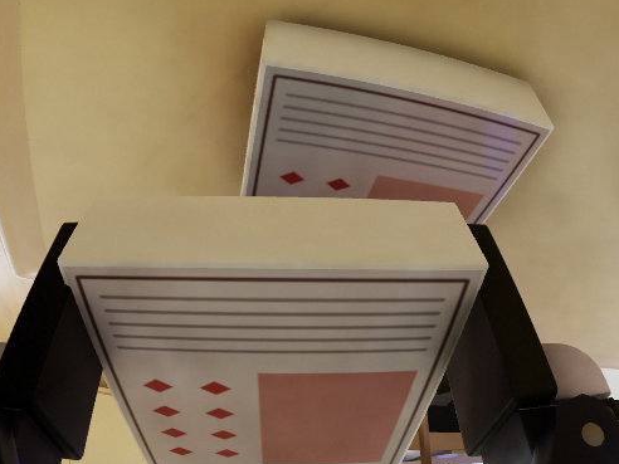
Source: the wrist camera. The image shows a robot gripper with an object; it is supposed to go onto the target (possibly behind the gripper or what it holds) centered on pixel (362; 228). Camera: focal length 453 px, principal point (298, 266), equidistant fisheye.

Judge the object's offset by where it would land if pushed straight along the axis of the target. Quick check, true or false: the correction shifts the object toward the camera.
True
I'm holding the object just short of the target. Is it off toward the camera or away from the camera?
It's off away from the camera.
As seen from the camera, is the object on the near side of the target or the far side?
far
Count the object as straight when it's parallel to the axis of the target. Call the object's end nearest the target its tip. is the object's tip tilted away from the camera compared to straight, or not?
yes
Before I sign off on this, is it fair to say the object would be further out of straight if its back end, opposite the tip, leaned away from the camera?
No
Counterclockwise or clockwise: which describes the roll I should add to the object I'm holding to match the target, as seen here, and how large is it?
Clockwise, 8°.
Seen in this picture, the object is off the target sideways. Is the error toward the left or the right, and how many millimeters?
Toward the left, 23.2 mm
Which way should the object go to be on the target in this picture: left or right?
right
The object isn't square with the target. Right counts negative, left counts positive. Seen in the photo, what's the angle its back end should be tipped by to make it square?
3°
